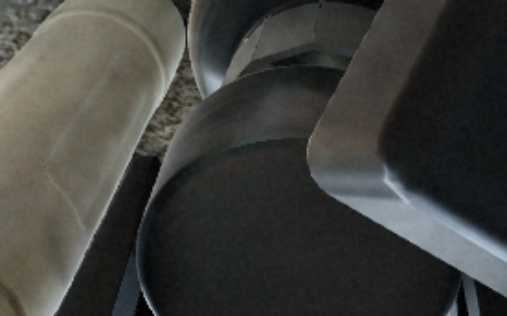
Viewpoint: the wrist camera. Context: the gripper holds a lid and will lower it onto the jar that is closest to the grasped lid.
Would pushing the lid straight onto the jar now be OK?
Not yet. Tilt the lid's tail end 3° left, pivoting on its leading end. Move the lid 2.0 mm right and 1.8 mm closer to the camera. Then guide it straight on.
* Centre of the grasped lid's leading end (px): (309, 187)
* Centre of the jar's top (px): (327, 149)
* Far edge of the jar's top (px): (312, 239)
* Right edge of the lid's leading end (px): (449, 202)
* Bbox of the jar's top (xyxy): [208, 45, 444, 240]
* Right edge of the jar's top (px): (444, 166)
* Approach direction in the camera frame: [0.03, -0.47, 0.88]
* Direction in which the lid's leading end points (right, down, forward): [-0.03, -0.46, 0.89]
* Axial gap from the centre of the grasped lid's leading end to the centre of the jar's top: 8.7 mm
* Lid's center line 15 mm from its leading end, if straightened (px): (298, 251)
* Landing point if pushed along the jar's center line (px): (314, 156)
